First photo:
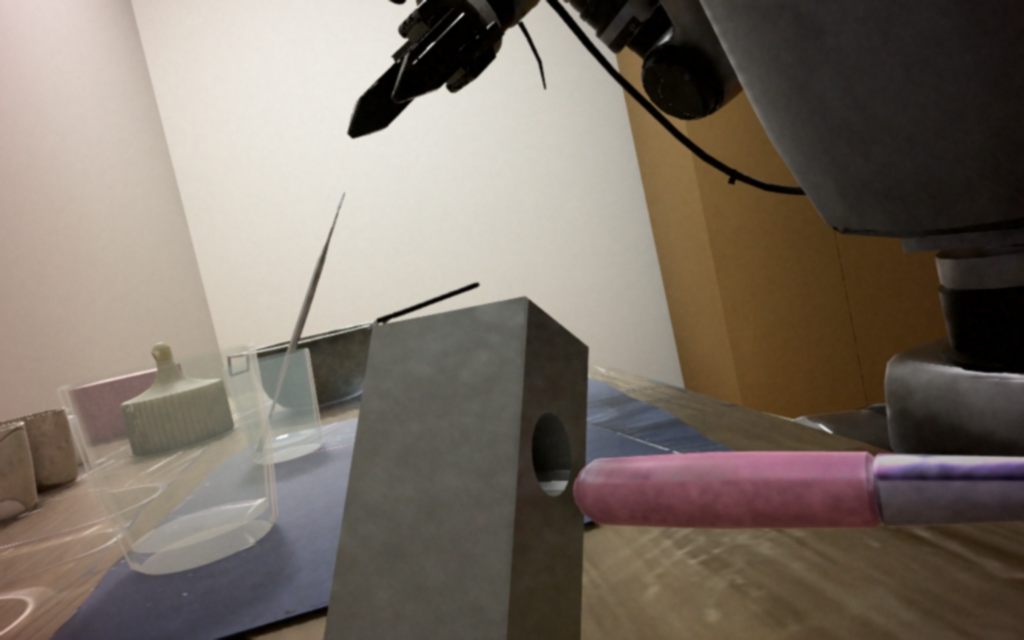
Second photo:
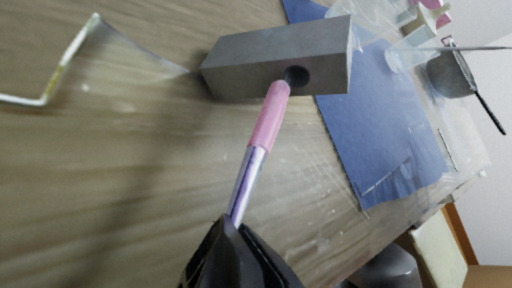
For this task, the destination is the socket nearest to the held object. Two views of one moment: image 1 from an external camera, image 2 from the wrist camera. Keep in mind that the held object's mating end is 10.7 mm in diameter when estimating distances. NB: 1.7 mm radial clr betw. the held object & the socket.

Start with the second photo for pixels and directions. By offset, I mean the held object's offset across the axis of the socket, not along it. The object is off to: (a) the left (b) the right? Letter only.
a
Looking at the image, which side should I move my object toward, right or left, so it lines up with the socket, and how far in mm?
Right, 6.0 mm
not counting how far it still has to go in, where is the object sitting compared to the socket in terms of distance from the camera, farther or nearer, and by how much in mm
farther, 2.7 mm
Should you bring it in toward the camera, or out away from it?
In toward the camera
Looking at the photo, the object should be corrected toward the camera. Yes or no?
Yes
